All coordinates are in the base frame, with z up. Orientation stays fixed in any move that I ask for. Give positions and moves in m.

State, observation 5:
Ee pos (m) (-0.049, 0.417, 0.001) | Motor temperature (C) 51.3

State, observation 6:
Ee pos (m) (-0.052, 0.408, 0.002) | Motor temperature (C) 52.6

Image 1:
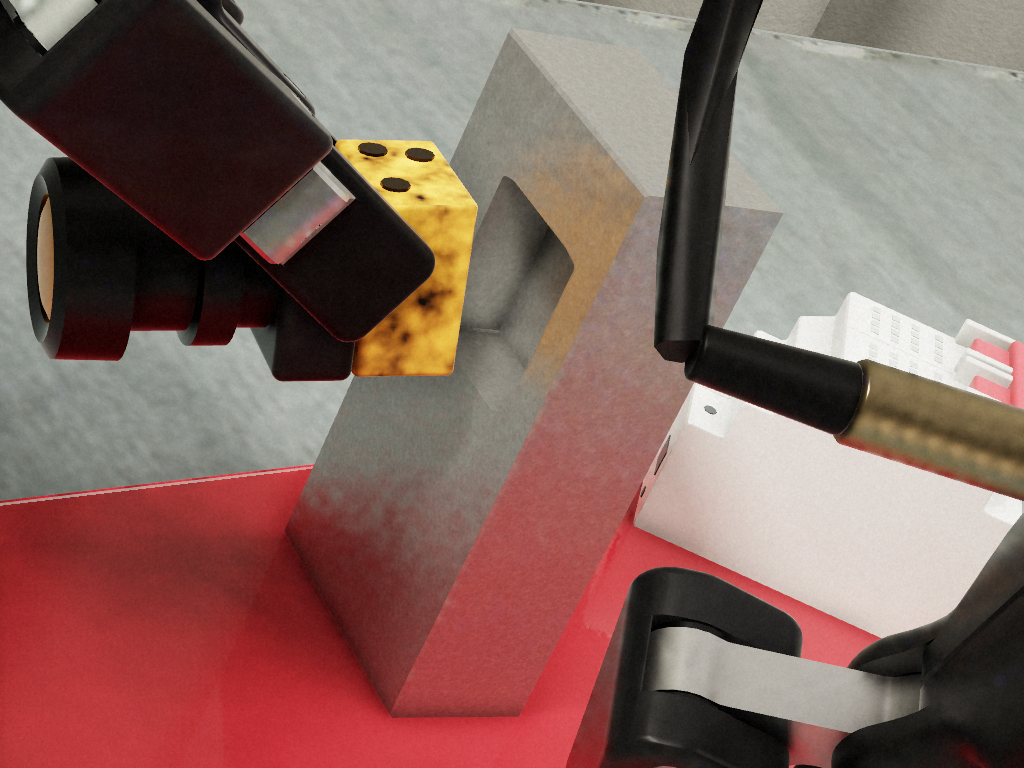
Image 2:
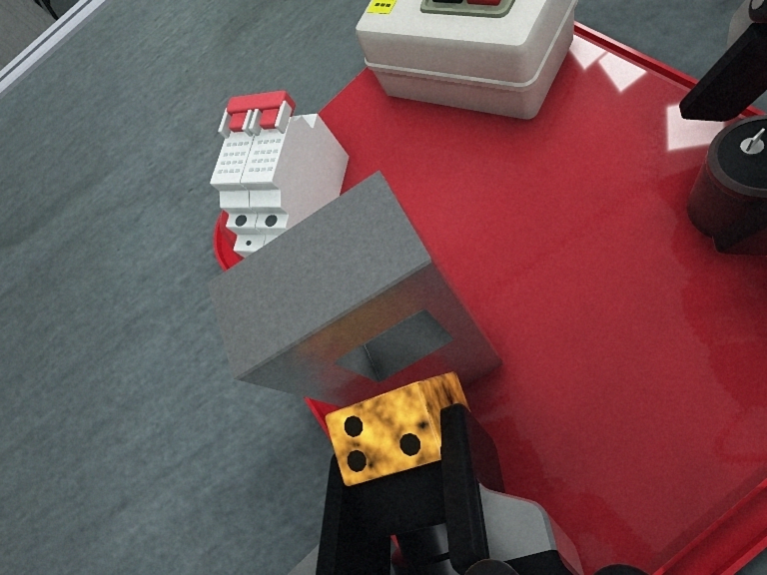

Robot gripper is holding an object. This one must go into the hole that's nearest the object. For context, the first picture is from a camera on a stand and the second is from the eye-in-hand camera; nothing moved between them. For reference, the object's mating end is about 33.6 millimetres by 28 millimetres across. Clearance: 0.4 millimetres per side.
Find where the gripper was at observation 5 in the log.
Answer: (-0.049, 0.417, 0.001)
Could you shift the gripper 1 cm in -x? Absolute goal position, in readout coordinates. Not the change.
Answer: (-0.062, 0.408, 0.002)
